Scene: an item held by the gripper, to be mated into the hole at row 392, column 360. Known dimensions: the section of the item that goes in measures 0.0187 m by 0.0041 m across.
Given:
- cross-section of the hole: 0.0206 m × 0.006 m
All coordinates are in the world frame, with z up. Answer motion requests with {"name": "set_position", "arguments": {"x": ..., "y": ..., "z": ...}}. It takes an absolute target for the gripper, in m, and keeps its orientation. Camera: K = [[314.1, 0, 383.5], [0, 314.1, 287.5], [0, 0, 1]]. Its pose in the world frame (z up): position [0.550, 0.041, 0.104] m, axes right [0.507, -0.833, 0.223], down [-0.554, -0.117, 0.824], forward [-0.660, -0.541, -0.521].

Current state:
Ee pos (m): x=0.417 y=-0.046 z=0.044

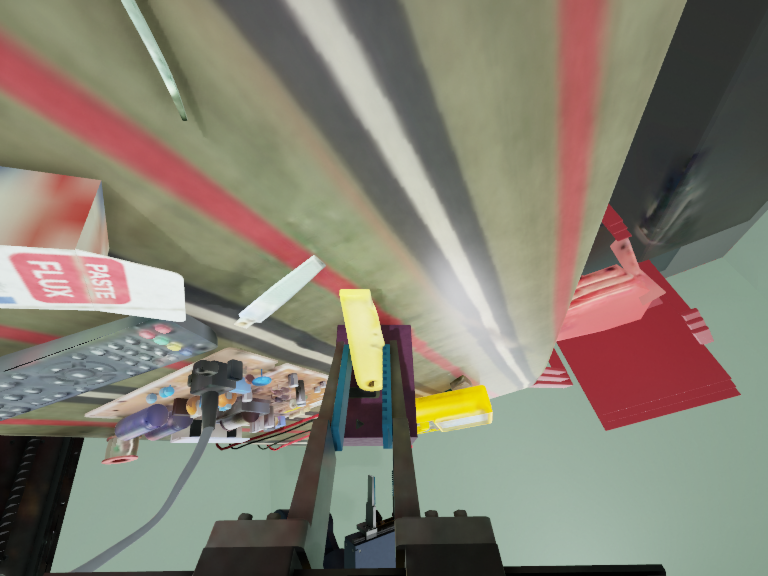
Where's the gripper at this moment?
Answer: x=0.417 y=-0.046 z=0.044

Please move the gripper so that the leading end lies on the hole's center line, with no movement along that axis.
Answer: {"name": "set_position", "arguments": {"x": 0.413, "y": -0.039, "z": 0.043}}
